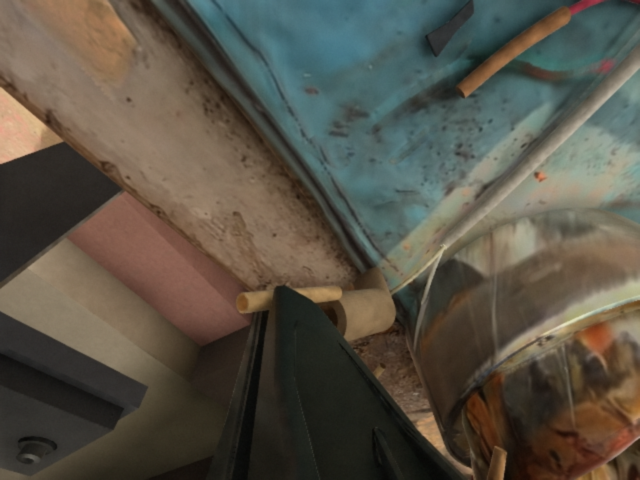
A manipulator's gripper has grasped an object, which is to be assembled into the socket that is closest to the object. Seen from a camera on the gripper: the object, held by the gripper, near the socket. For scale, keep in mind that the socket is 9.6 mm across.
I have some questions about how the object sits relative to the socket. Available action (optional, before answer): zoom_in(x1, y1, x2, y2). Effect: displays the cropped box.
zoom_in(260, 250, 380, 370)
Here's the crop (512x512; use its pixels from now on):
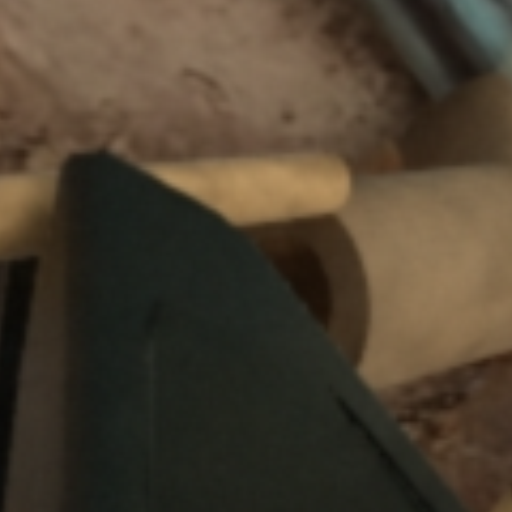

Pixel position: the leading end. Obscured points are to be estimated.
(325, 182)

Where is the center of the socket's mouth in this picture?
(285, 295)

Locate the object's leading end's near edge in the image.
(350, 177)

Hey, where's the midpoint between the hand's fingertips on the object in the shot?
(221, 278)

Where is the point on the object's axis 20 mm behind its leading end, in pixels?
(138, 202)

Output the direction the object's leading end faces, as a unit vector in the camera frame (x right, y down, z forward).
[0.62, 0.08, 0.78]

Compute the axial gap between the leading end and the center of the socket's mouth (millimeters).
1.6

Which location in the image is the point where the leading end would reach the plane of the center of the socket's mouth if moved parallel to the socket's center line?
(339, 180)

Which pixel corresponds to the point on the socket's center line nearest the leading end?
(271, 297)

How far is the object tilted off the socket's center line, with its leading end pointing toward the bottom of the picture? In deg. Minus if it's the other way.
-1

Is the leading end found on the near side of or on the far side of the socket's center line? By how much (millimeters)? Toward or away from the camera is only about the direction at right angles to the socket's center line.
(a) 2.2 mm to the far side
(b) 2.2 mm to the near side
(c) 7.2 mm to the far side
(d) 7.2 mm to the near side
d

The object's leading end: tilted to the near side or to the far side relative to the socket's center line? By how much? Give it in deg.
5° to the far side
